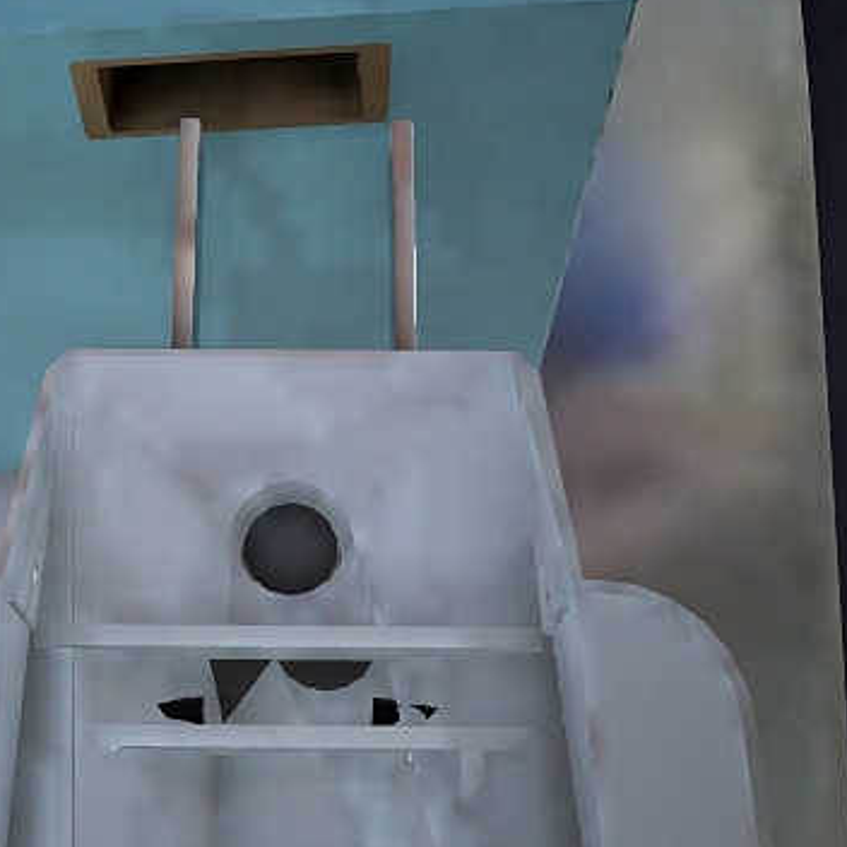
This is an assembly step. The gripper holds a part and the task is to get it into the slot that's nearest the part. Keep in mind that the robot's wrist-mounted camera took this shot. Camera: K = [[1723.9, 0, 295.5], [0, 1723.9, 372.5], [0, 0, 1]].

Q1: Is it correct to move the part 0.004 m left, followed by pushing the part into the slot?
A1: No. Swing the part's tail end 4 degrees right and 3 degrees closer to the camera, pivoting on its leading end. Then make that move, and slide it straight in.

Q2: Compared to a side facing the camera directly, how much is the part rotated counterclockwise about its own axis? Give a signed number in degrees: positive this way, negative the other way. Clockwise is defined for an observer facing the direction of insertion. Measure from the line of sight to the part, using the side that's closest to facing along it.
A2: +1
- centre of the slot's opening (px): [233, 93]
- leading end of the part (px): [296, 137]
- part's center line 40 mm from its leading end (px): [289, 812]
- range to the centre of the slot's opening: 10.8 cm
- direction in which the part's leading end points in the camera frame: [0.01, -0.93, 0.36]
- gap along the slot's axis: 0.004 m
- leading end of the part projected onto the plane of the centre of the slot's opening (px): [292, 87]
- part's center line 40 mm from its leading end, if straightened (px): [342, 805]
